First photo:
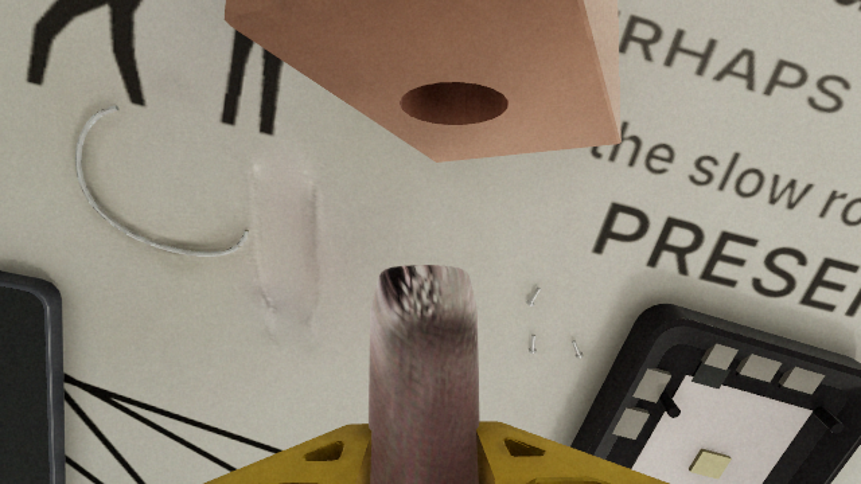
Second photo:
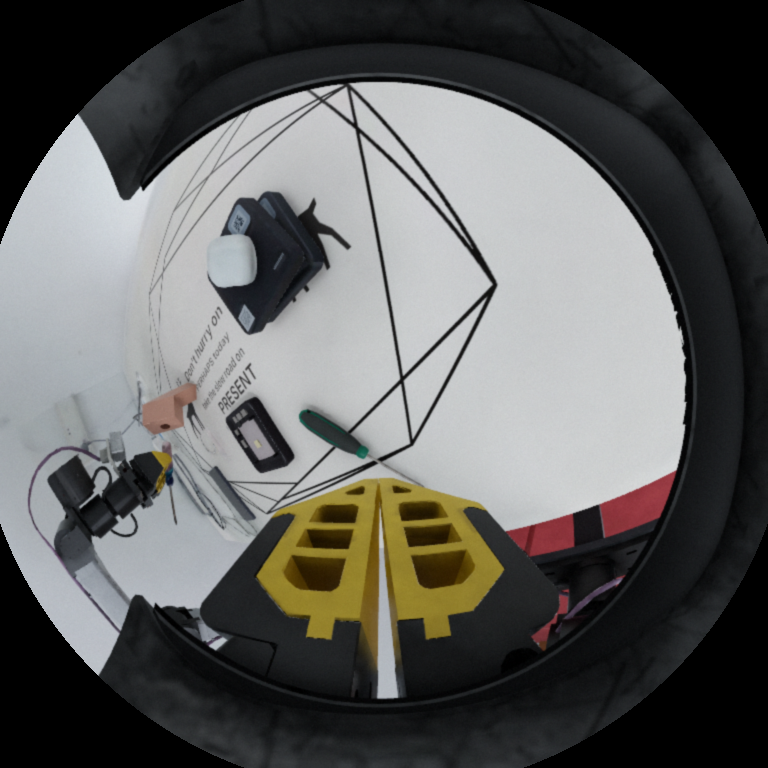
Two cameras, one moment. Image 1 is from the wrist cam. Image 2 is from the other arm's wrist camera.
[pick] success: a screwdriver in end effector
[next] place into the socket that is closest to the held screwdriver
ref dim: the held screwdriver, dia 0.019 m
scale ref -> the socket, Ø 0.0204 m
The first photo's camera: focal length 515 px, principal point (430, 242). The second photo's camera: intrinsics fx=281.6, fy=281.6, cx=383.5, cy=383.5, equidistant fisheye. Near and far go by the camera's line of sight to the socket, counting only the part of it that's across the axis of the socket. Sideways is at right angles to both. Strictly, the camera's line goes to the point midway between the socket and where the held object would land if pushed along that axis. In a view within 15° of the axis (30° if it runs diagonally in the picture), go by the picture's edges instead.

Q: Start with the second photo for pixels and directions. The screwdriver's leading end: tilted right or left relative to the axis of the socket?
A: right
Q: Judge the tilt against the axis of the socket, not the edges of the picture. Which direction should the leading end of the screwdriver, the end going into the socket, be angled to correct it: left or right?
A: left
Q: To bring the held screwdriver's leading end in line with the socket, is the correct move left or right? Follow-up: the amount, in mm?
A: right, 0.4 mm
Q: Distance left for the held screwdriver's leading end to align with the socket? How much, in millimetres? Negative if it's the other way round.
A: -0.4
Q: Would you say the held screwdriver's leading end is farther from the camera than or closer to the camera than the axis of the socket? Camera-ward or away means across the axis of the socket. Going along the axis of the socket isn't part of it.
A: farther
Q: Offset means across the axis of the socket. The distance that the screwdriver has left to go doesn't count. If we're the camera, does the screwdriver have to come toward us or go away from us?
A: toward us
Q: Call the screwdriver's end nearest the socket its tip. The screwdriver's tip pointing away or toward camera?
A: away
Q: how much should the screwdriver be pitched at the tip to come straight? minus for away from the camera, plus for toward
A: +2°
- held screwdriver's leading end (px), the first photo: (424, 264)
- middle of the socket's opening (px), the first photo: (453, 105)
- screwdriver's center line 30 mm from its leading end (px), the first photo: (424, 439)
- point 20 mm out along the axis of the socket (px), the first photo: (451, 209)
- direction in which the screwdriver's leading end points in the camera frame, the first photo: [0.00, -0.98, 0.17]
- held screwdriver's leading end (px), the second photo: (166, 442)
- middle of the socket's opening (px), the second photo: (165, 426)
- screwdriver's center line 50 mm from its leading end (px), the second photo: (168, 467)
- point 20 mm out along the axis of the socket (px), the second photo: (166, 436)
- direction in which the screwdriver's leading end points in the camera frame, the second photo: [-0.39, -0.80, 0.46]
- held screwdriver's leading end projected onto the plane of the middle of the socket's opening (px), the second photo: (165, 427)
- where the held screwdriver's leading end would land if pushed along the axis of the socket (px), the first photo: (428, 104)
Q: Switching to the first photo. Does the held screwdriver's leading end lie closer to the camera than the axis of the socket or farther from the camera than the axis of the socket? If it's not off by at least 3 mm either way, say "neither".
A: neither
